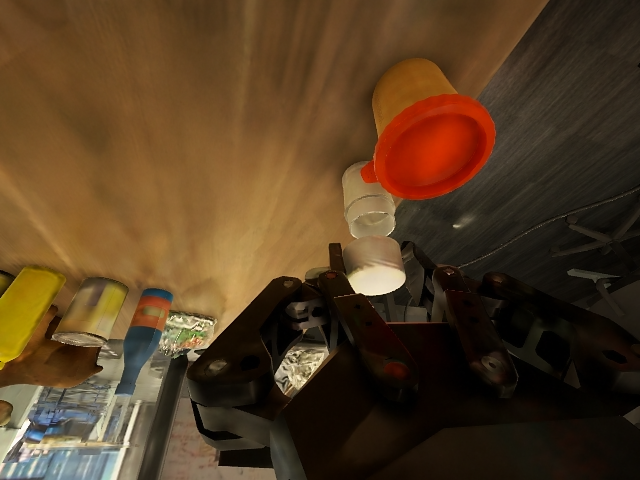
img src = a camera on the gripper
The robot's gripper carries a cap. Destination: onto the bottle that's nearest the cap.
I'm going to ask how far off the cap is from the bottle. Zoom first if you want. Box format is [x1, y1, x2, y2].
[290, 160, 440, 310]
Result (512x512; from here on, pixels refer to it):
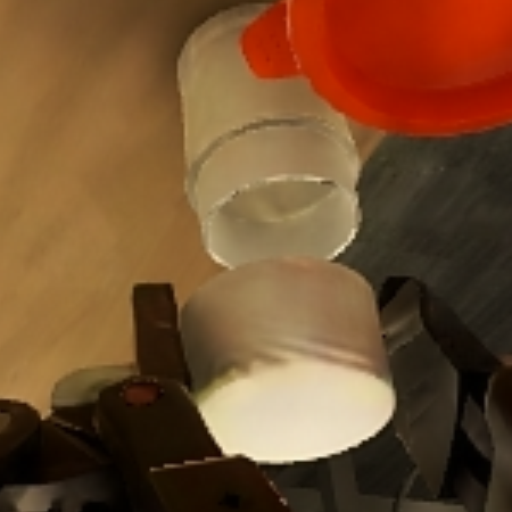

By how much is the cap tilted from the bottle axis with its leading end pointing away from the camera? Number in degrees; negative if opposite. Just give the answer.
0.0

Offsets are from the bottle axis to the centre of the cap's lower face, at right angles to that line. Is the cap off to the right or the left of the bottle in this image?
The left

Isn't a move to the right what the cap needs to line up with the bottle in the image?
Yes

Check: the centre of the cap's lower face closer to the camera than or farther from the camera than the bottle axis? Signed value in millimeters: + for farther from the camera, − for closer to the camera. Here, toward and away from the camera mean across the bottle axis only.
-5

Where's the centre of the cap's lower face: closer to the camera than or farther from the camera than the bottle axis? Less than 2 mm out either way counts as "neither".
closer

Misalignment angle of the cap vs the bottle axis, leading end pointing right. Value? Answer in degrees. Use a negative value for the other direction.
-0.2

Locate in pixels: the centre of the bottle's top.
(281,229)

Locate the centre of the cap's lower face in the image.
(276,315)

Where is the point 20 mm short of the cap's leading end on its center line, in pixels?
(292,420)

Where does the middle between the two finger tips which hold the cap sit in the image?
(268,324)

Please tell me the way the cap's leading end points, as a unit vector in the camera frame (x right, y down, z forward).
[-0.02, -0.80, 0.60]

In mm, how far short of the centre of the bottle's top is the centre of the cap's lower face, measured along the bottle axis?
22 mm

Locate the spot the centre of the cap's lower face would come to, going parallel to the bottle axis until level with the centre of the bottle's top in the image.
(260,216)

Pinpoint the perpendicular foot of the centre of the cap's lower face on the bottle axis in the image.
(298,328)

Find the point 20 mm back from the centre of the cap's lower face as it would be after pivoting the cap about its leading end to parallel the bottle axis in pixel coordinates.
(292,420)
